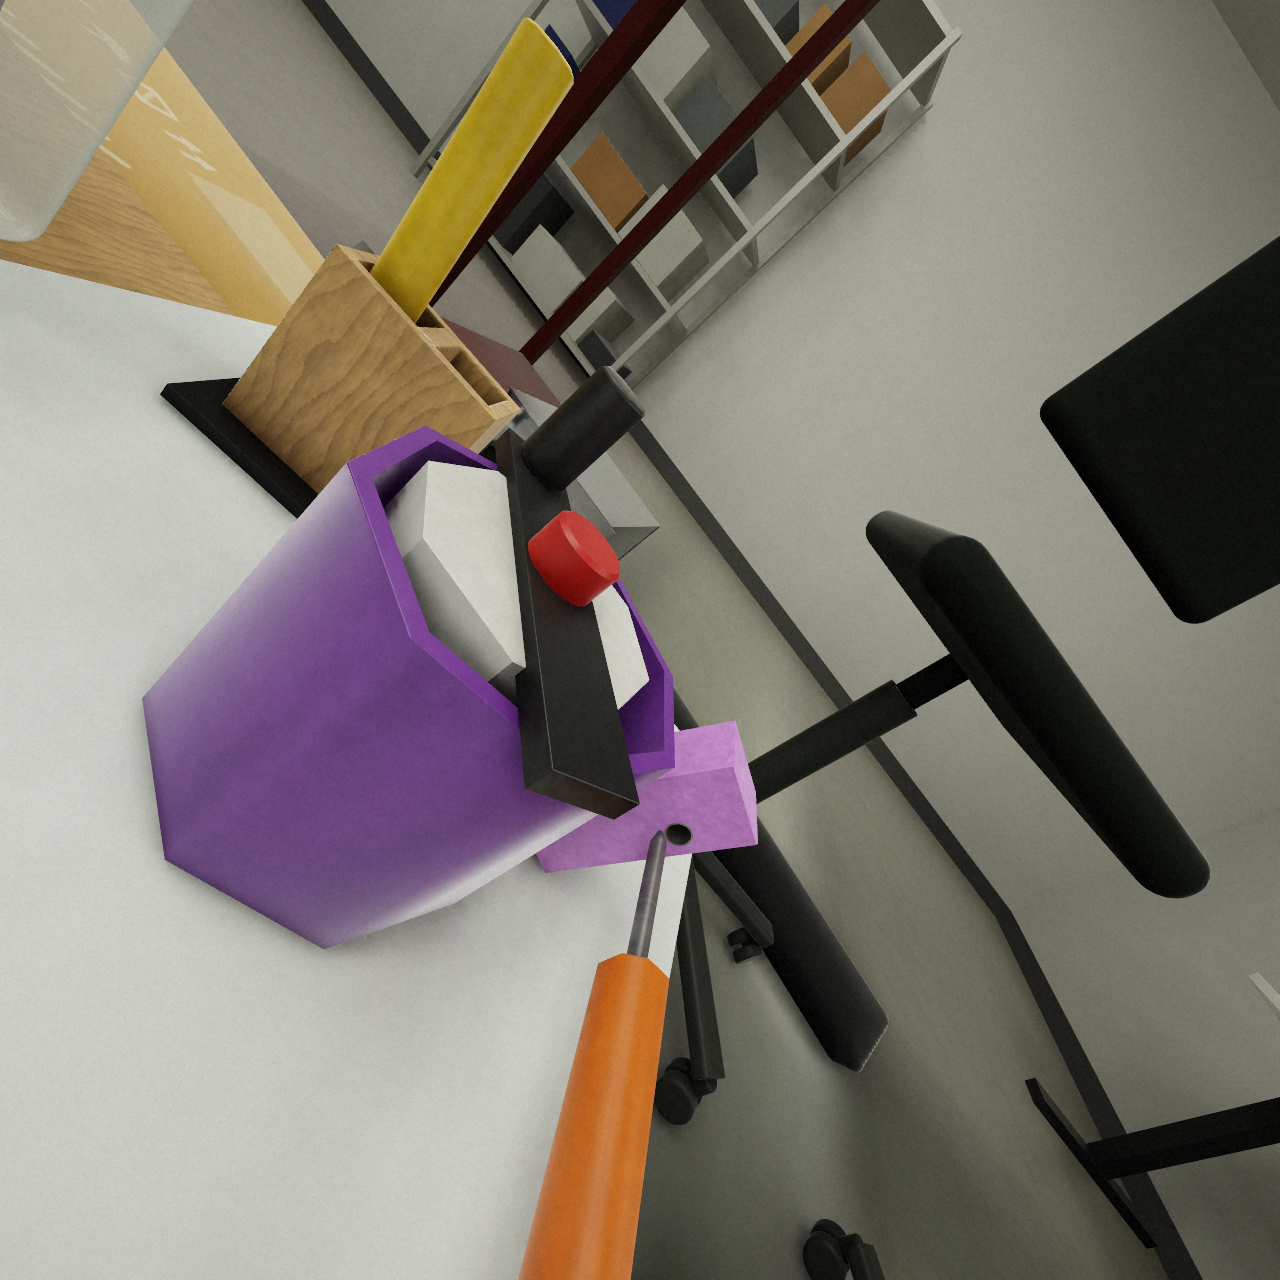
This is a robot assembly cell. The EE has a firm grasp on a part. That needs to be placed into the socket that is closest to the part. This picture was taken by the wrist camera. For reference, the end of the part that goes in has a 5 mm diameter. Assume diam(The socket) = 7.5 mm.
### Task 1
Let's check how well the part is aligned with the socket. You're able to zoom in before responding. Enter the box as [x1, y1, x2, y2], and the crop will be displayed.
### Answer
[580, 800, 710, 930]
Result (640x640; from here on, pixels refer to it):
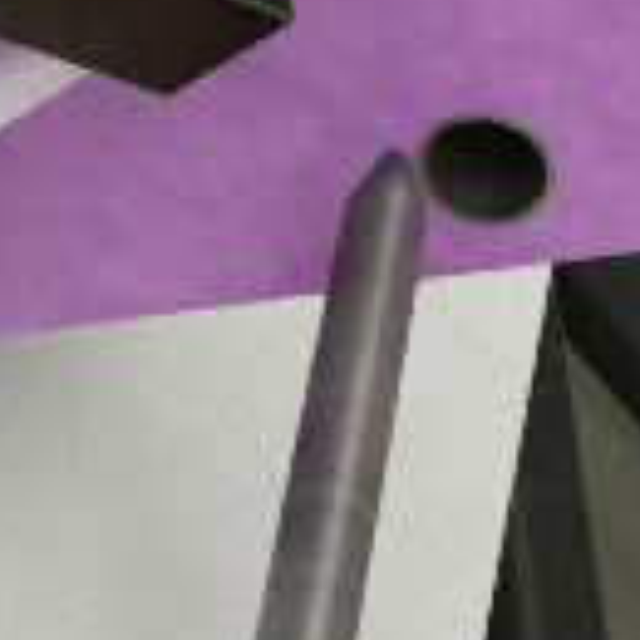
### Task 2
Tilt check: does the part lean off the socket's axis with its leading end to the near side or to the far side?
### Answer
near side
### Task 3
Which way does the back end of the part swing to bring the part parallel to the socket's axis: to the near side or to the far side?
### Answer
near side
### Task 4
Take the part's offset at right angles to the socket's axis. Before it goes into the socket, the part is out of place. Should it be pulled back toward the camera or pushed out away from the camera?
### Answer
Pushed out
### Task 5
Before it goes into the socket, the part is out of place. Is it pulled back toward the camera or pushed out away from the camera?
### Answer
Pulled back
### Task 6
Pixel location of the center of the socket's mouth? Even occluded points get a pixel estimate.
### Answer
(485, 170)
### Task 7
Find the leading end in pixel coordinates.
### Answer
(397, 157)
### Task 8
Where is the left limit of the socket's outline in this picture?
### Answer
(424, 157)
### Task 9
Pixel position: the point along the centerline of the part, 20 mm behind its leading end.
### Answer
(346, 426)
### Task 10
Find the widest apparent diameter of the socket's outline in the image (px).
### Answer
123
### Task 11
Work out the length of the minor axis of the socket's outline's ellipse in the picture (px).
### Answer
98
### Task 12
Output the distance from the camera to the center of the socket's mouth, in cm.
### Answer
18.1 cm
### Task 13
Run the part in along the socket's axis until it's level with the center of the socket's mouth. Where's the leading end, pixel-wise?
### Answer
(402, 129)
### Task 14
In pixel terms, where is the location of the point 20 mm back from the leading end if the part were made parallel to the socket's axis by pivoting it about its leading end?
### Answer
(348, 408)
